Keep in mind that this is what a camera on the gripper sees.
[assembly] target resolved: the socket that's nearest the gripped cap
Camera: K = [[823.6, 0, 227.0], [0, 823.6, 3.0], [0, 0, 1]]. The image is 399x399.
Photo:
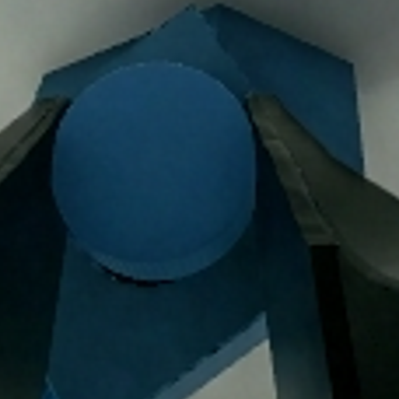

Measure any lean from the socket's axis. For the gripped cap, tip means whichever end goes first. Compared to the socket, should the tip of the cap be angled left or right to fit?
Right.

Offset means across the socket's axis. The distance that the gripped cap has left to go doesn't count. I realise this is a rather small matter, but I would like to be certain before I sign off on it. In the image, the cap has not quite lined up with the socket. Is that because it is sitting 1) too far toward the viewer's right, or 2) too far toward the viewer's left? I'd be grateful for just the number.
1

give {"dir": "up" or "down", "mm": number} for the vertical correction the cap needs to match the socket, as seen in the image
{"dir": "up", "mm": 4.2}

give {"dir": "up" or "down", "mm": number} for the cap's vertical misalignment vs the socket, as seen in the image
{"dir": "down", "mm": 4.2}
